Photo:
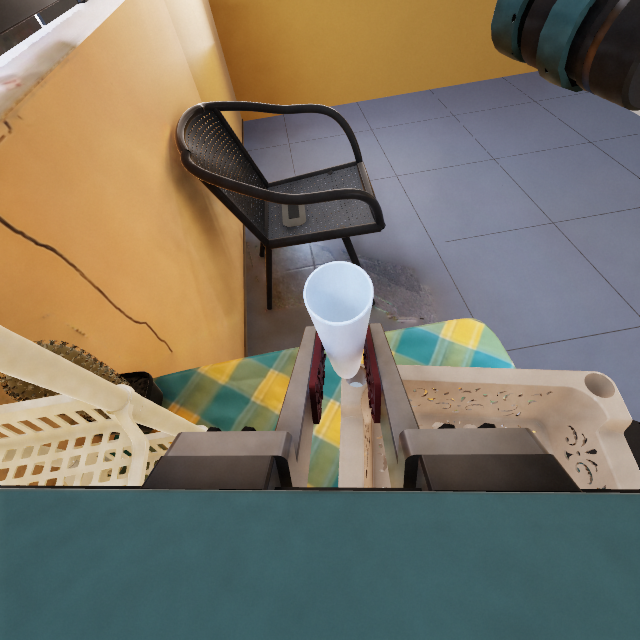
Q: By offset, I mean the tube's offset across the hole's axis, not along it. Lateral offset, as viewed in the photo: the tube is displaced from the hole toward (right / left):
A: Left
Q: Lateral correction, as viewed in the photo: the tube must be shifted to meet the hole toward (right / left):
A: Right
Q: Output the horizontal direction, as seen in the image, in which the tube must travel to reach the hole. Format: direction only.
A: right
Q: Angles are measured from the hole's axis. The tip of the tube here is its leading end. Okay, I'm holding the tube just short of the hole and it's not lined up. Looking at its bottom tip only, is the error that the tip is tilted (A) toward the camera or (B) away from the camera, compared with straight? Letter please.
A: B
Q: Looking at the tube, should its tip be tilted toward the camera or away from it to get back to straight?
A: toward
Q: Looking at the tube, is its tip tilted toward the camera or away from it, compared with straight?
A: away
